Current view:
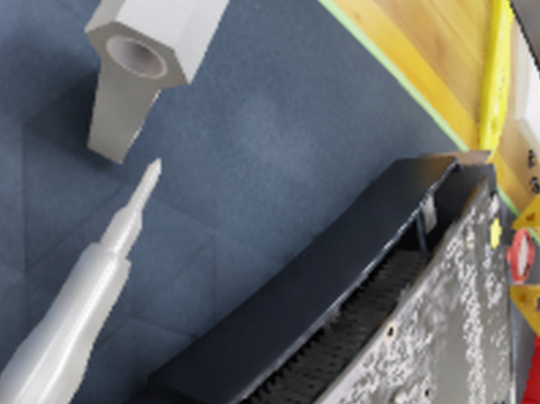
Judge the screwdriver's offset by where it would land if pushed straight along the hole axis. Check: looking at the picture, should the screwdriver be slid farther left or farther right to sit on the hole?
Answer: Farther left
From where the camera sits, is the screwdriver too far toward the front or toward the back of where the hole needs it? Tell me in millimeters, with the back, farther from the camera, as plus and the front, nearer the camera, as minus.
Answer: +6.3 mm
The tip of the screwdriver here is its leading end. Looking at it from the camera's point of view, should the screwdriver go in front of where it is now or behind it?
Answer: front
